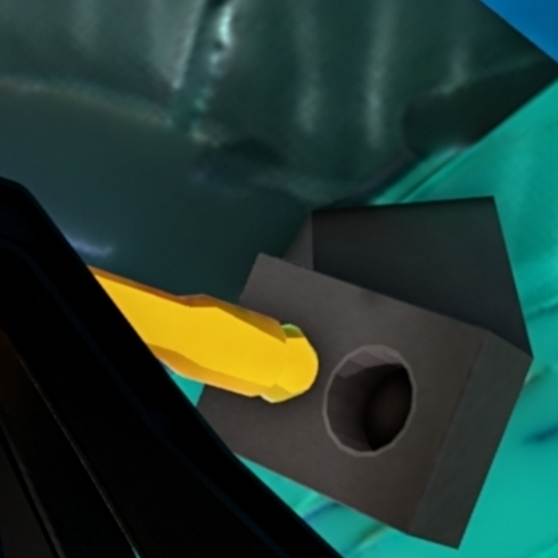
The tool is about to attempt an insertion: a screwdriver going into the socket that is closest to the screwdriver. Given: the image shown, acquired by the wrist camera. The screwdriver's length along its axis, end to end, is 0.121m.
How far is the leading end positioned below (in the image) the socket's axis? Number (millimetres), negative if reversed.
-0.1

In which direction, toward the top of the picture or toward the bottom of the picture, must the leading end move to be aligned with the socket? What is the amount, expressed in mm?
0.1 mm down

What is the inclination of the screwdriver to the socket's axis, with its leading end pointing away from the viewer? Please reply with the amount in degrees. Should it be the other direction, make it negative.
-13

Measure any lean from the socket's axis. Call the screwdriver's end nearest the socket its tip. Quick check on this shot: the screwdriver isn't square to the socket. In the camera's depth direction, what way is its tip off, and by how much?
Toward the camera, 13°

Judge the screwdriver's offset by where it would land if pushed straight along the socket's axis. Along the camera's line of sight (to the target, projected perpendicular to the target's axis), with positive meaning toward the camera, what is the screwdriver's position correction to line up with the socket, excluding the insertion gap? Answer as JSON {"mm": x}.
{"mm": 4.6}

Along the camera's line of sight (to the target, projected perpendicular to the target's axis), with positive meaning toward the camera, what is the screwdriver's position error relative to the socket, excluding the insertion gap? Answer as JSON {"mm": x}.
{"mm": -4.6}
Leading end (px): (301, 369)
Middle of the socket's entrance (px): (368, 400)
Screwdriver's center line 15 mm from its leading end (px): (210, 340)
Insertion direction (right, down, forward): [0.54, 0.29, 0.79]
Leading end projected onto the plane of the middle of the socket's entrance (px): (339, 386)
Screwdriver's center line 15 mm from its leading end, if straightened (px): (235, 340)
